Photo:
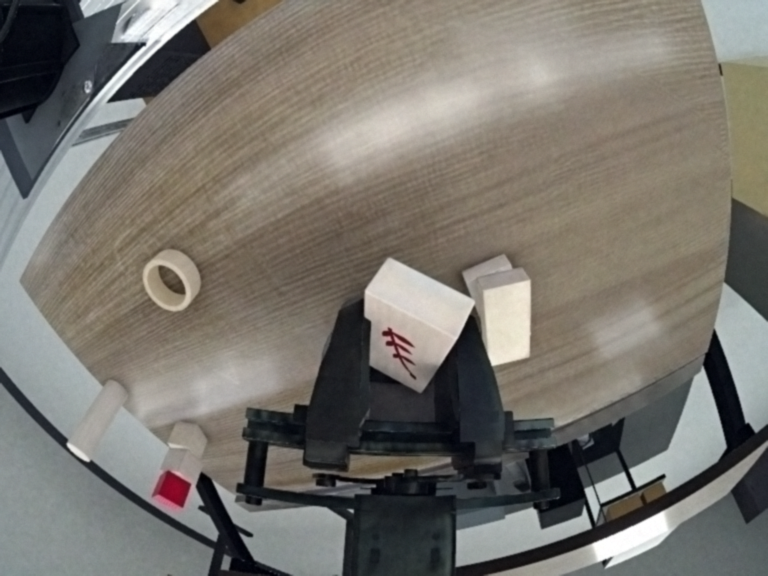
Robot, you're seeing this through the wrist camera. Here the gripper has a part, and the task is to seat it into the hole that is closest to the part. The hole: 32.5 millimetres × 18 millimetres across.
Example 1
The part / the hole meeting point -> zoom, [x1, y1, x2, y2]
[300, 240, 480, 420]
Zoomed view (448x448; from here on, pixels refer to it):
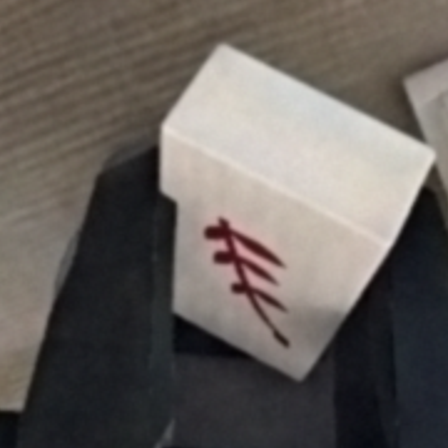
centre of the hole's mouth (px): [236, 309]
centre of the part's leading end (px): [247, 310]
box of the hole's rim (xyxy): [140, 255, 327, 362]
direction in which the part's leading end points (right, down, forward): [-0.06, 0.52, 0.85]
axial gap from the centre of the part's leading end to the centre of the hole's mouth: 1.7 mm
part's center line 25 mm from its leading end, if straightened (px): [265, 255]
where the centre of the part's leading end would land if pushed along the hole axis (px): [246, 313]
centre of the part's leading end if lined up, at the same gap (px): [237, 305]
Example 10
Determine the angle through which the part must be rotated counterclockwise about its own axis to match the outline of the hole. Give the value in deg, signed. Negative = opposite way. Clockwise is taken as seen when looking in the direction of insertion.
26.7
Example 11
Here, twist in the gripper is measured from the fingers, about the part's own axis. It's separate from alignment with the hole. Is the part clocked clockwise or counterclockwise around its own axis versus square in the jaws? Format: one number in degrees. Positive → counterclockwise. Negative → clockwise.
-27.3
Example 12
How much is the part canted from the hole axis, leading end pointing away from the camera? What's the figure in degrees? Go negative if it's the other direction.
0.9
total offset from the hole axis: 2.0 mm
